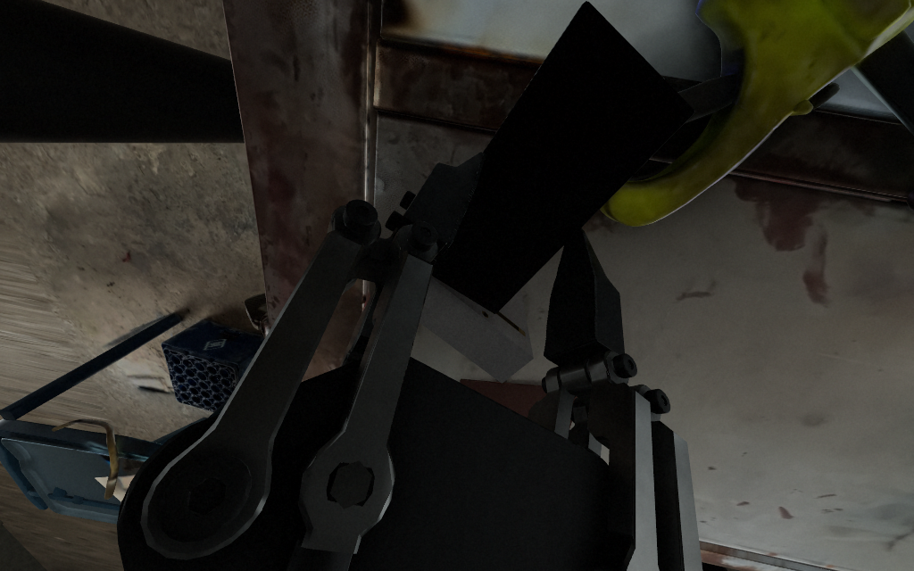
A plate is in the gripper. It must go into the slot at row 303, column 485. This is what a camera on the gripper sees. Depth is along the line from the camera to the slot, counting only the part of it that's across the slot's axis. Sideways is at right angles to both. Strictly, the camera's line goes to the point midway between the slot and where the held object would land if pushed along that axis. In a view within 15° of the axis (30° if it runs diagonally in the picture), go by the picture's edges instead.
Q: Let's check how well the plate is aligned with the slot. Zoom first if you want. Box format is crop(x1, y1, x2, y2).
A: crop(230, 0, 730, 500)
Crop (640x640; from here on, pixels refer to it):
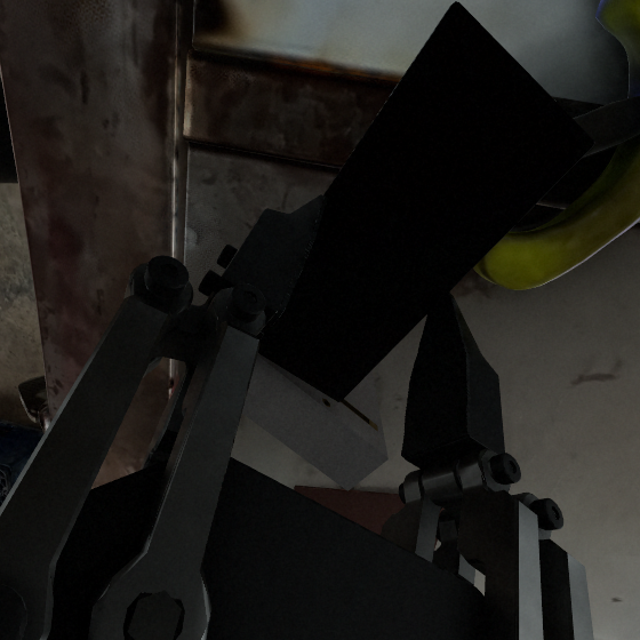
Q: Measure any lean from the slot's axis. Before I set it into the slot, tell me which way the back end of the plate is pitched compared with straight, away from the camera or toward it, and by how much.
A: Toward the camera by 6°
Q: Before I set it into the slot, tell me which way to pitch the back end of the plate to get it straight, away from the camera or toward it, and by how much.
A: Away from the camera by 6°
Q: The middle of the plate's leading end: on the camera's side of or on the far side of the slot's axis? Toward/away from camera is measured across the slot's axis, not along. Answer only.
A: Camera's side
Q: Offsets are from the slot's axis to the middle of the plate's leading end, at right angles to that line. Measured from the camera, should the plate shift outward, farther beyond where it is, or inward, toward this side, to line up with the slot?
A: Outward
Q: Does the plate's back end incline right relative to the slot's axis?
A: No
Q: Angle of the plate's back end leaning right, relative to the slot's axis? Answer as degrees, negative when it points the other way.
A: -3
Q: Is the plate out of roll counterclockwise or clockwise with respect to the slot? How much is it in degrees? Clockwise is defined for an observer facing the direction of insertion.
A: Counterclockwise, 6 deg
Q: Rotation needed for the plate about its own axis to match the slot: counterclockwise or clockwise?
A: Clockwise
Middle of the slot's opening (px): x=327, y=388
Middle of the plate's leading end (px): x=286, y=369
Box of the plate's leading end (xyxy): [228, 332, 339, 403]
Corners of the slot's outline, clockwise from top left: x=283, y=350, x=368, y=419, x=369, y=424, x=282, y=354
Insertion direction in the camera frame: [-0.63, 0.67, 0.40]
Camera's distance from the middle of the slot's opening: 17.8 cm
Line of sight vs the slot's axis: 68 deg
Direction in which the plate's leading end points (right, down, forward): [-0.55, 0.67, 0.49]
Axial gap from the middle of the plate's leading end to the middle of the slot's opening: 5.3 mm
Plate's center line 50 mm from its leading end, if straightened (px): x=378, y=271
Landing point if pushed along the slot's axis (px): x=278, y=378
